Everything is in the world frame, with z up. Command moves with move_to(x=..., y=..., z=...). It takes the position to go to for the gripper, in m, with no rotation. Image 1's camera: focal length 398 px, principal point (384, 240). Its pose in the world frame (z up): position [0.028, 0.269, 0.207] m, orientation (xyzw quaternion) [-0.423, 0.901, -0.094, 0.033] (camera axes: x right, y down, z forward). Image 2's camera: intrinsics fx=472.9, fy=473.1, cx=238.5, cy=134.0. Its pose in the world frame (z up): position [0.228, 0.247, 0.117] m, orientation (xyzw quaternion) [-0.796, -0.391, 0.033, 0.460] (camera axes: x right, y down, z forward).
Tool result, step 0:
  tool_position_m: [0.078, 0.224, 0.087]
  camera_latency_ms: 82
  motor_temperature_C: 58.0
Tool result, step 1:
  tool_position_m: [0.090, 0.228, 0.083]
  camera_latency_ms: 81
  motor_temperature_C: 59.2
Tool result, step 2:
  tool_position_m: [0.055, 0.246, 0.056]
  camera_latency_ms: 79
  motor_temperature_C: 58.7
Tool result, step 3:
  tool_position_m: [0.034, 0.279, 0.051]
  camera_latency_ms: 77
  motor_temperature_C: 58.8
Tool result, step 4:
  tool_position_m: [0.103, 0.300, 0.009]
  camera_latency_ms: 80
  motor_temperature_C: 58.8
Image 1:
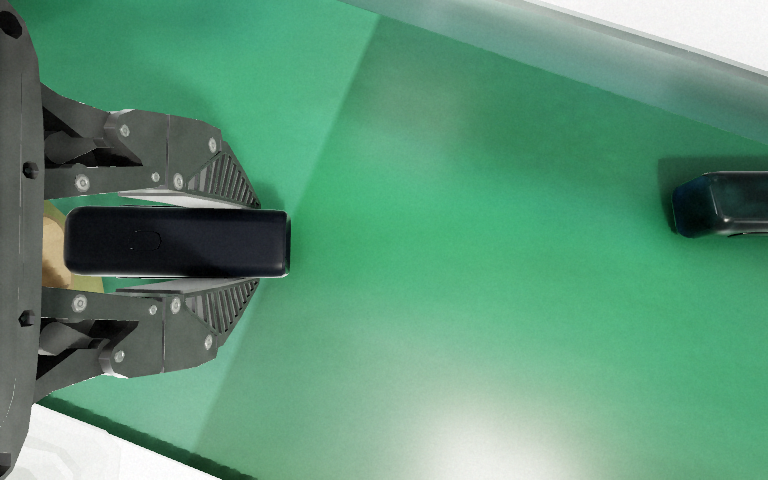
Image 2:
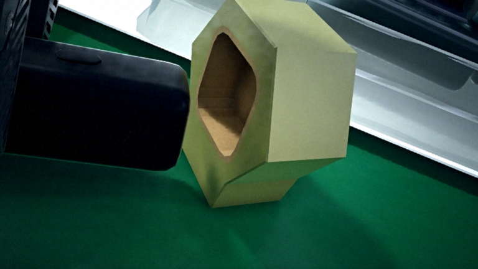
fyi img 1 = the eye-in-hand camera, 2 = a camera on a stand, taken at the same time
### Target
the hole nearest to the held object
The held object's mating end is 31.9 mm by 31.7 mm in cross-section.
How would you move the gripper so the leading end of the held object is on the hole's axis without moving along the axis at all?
move_to(x=0.101, y=0.301, z=0.019)
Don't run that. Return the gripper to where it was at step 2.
move_to(x=0.055, y=0.246, z=0.056)
